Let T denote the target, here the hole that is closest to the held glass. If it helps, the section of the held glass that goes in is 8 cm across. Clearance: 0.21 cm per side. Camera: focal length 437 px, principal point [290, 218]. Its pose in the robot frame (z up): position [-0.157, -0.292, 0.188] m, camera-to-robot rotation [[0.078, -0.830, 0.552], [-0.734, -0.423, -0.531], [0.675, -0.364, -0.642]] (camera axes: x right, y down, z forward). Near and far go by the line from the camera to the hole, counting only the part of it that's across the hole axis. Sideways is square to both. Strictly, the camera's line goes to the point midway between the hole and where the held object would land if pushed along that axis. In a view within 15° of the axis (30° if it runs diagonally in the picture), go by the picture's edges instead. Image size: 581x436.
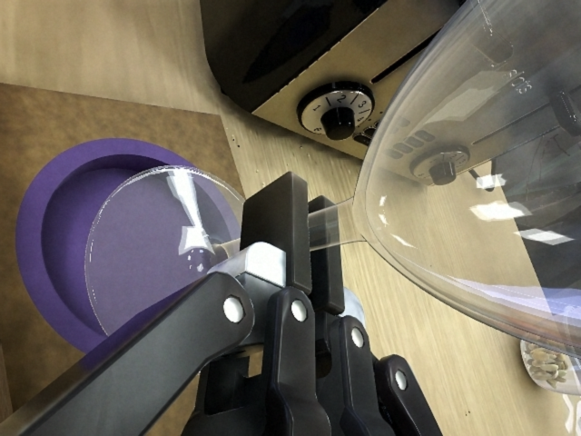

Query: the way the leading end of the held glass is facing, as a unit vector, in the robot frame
[0.14, 0.05, -0.99]
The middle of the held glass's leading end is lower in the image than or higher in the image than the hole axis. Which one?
lower
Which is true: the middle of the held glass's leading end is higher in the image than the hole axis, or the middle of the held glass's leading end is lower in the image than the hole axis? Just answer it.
lower
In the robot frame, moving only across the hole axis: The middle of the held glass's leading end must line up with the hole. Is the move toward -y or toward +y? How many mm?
+y, 9.9 mm
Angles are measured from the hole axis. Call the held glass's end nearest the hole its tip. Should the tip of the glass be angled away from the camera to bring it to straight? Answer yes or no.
no
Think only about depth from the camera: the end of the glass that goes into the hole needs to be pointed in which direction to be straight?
Toward the camera
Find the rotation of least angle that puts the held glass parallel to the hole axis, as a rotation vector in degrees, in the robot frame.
[-3, 8, 0]
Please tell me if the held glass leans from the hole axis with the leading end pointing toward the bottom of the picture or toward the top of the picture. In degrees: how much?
up, 7 degrees
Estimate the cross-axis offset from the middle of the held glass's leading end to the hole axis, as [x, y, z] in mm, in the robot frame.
[12.4, 9.9, 0.0]
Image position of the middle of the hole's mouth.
[152, 244]
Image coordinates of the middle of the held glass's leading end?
[192, 266]
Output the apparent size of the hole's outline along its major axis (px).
207 px
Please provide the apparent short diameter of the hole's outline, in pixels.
179 px
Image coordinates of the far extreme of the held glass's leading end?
[257, 223]
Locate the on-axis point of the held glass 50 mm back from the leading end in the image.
[279, 242]
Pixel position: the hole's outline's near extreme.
[59, 297]
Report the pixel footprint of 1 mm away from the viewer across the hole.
2.1
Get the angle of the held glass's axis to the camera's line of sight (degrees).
33 degrees
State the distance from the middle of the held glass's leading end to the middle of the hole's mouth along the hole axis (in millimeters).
19.9 mm
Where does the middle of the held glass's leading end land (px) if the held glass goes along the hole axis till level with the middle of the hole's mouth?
[166, 280]
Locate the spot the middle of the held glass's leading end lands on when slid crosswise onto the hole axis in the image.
[176, 228]
